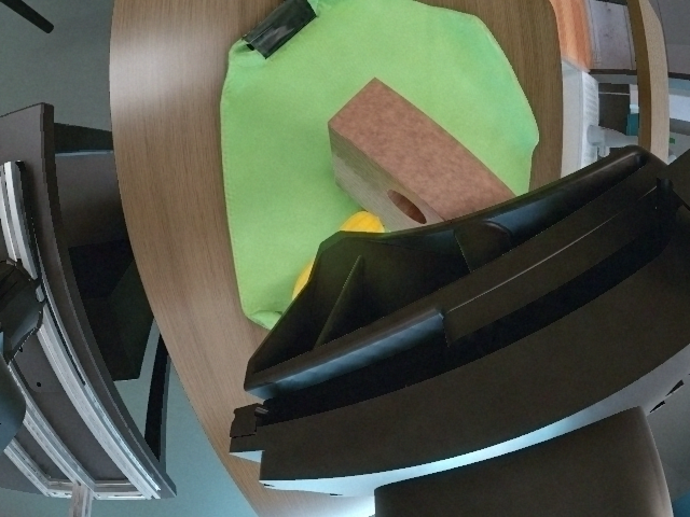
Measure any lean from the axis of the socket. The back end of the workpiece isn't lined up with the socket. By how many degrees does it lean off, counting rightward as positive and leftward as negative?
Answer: -3°
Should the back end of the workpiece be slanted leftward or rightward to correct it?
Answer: It should be slanted rightward.
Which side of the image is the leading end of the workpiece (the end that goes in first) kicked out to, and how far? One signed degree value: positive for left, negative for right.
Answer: -3°
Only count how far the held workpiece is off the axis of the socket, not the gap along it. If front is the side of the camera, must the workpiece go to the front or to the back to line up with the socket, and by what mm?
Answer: To the front, 11.6 mm.
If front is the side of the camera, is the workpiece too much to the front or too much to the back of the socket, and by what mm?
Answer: Too much to the back, 11.6 mm.
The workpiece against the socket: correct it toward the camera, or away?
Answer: toward the camera
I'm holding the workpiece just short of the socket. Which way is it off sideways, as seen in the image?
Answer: Left.
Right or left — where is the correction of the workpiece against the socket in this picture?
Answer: Right
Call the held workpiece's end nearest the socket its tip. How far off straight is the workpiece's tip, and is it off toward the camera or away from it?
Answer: 4°, toward the camera
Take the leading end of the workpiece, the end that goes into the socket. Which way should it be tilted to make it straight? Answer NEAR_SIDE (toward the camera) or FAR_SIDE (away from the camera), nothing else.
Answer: FAR_SIDE
